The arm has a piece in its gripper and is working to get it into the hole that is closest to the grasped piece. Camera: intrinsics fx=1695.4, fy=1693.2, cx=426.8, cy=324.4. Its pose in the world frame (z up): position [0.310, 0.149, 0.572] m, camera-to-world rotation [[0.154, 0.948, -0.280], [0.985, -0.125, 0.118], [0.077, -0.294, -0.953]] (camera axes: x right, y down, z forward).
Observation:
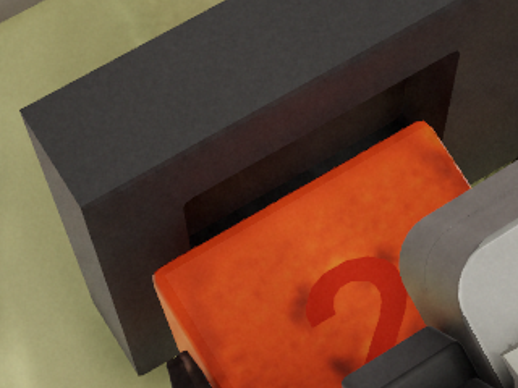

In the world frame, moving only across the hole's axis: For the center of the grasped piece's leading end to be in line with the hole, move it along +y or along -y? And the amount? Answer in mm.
11.7 mm +y

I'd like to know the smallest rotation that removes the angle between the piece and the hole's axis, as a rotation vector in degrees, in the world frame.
[1, -2, 1]

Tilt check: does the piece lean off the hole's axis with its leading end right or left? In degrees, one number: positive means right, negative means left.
+1.0

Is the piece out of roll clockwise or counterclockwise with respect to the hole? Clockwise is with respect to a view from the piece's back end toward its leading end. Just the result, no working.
counterclockwise

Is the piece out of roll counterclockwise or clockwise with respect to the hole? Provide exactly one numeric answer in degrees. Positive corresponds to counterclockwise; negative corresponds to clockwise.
+2.5

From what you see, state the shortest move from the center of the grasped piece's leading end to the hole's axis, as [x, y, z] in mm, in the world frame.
[-5.2, 11.7, -5.0]

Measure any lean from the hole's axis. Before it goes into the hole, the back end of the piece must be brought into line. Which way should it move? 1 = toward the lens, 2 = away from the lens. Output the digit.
1

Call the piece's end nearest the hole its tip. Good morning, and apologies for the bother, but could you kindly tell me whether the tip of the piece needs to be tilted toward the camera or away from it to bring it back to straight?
Away

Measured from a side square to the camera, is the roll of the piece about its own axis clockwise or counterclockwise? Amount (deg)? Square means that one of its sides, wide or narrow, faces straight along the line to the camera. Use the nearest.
7.7° clockwise

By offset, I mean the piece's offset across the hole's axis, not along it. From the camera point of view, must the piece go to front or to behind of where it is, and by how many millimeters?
To behind, 7.6 mm
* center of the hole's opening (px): [322, 184]
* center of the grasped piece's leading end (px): [290, 235]
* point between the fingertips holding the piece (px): [318, 269]
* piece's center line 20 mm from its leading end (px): [341, 315]
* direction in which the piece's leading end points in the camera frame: [-0.53, -0.83, 0.17]
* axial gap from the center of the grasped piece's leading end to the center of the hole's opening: 8.0 mm
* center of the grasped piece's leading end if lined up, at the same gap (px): [342, 214]
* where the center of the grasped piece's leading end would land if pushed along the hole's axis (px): [270, 204]
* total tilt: 2.4°
